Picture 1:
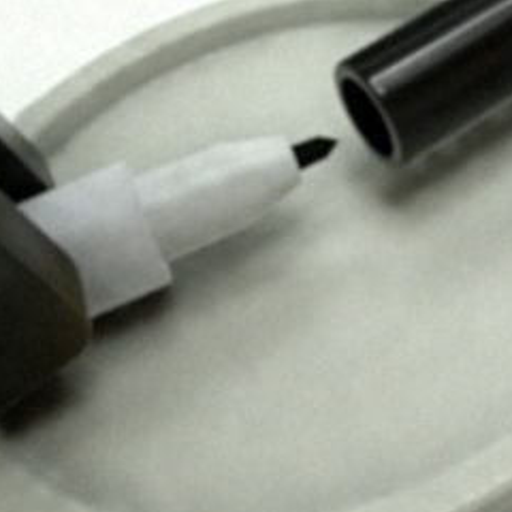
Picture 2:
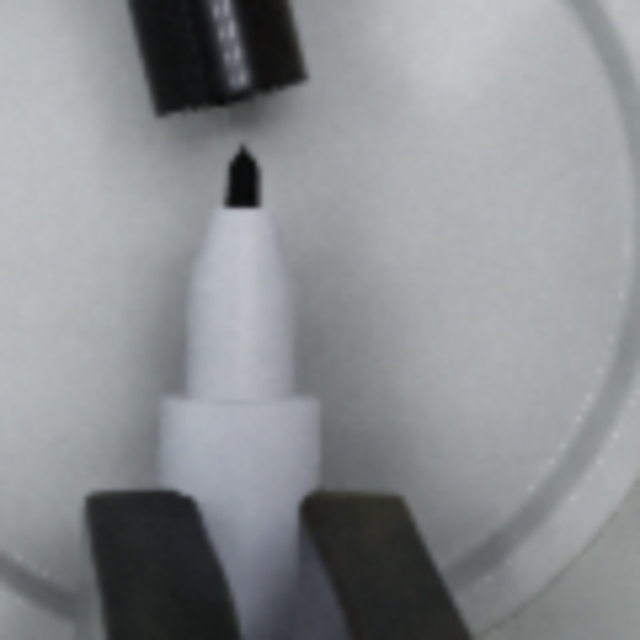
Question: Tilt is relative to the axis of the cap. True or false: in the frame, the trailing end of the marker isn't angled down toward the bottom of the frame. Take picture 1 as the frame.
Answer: True
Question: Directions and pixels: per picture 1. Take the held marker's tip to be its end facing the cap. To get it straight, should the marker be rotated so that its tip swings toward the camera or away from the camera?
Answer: Away from the camera
